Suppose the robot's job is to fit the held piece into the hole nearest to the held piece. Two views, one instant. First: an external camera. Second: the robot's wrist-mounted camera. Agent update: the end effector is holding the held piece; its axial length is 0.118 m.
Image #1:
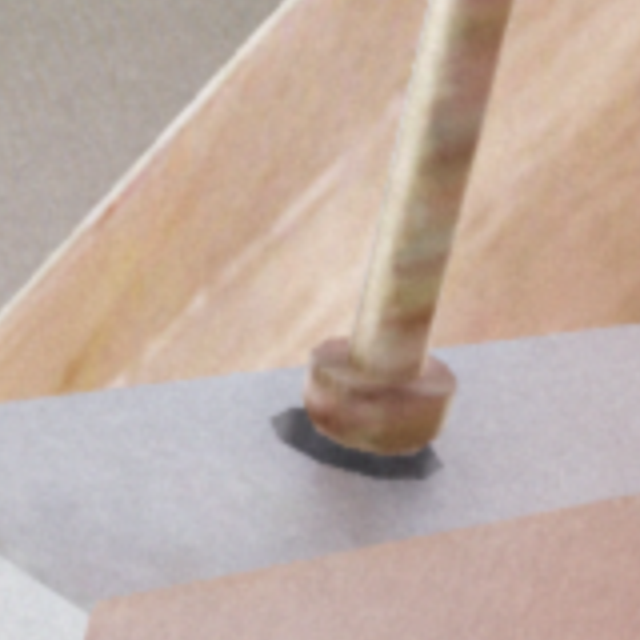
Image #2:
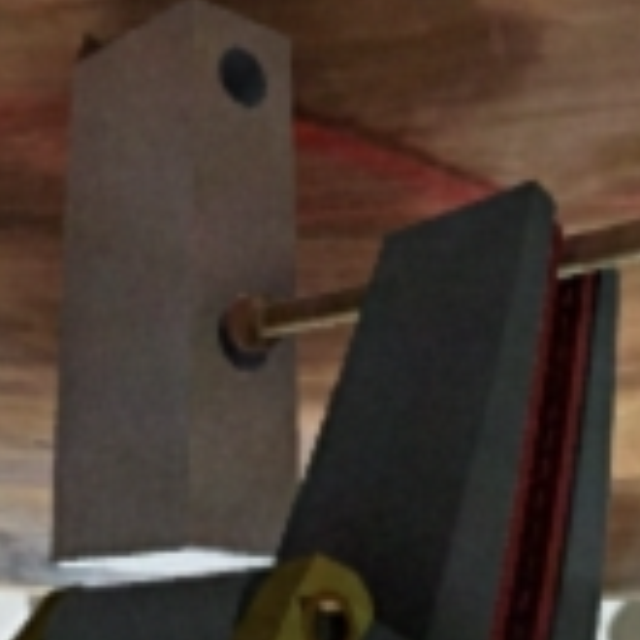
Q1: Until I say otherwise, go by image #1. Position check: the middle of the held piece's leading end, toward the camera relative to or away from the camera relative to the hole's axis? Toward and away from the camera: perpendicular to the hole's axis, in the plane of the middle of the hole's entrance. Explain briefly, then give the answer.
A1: Image #1: leading end at (369, 428), hole at (356, 442)
Image #2: leading end at (243, 324), hole at (244, 337)
Let g be the gap along the axis, d the offset away from image #1's camera, and s the offset to the right in image #1
s ≈ 0.5 mm
In image #1 it looks 1.0 mm out along the axis: 0.94 g + 0.33 d = 1.0
In image #2 it looks -1.9 mm across the axis (down is positive): -0.97 d - 0.24 s = -1.9
Solving: g = 0.4 mm, d = 1.8 mm
So: away
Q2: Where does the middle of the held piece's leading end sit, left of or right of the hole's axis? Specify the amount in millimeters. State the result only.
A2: right, 0.5 mm
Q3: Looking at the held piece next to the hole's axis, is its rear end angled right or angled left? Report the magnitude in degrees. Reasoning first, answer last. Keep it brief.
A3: Leading end at (369, 428)
20 mm back along its center line: (448, 102)
If it were straight, that would be at (464, 100)
The difference has a component of 14.9 px left
At about 18.1 px/mm, that's 14.9 / 18.1 = 0.8 mm
Its rear end leans asin(0.8 / 20) = 2° that way, so its leading end points right
So: left, 2°
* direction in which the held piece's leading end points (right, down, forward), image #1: [-0.15, 0.86, 0.48]
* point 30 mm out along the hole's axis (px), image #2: (396, 290)
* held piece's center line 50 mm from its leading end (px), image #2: (519, 266)
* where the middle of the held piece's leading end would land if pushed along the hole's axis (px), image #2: (241, 325)
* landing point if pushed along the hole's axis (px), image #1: (367, 435)
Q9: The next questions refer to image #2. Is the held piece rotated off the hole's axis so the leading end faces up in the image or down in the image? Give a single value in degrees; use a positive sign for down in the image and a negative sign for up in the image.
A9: -4
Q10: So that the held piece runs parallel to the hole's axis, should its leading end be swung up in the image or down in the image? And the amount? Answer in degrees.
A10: down, 4°
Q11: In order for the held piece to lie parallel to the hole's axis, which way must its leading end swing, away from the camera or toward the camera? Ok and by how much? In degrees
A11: toward, 1°
